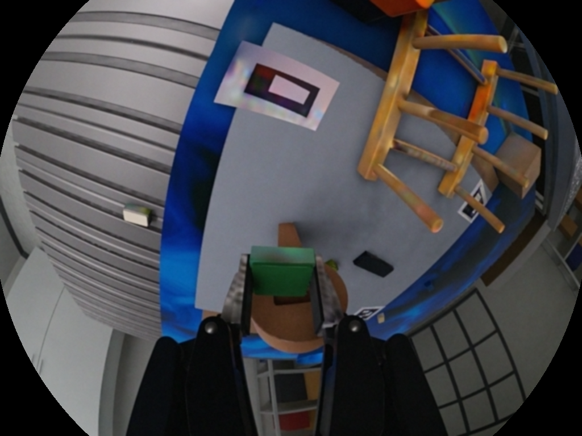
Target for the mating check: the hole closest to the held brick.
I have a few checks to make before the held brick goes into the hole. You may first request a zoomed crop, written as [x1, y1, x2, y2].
[210, 230, 350, 370]
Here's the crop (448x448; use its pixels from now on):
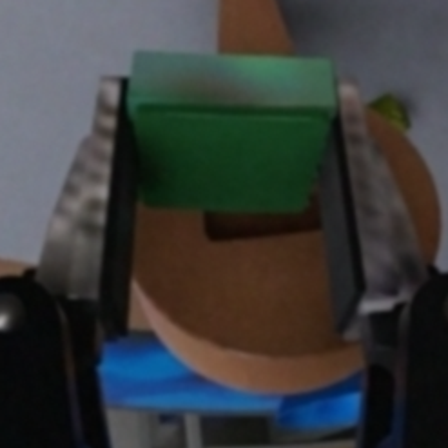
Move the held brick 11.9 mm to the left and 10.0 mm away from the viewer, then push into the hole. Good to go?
No. That move goes the wrong way. Swing the held brick's back end 4.4° to the left, pivoting on its leading end. Roll it 5.5° anticlockwise, as seen from its back end. Move the held brick 11.9 mm to the right and 10.0 mm away from the viewer. Then slide it straight in.
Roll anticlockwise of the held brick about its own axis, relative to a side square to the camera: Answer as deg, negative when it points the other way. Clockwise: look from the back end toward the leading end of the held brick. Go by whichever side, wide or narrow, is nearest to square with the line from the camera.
4.4
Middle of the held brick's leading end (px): [223, 188]
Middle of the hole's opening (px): [281, 204]
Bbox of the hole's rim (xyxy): [199, 167, 365, 242]
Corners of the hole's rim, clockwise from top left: [199, 183], [351, 167], [365, 224], [204, 242]
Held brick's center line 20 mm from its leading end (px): [229, 127]
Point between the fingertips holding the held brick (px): [228, 122]
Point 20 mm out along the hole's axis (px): [285, 156]
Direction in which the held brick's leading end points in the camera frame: [-0.09, 0.77, 0.64]
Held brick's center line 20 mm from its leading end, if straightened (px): [219, 126]
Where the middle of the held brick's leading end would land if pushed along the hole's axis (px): [226, 242]
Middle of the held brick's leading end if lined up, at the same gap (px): [285, 146]
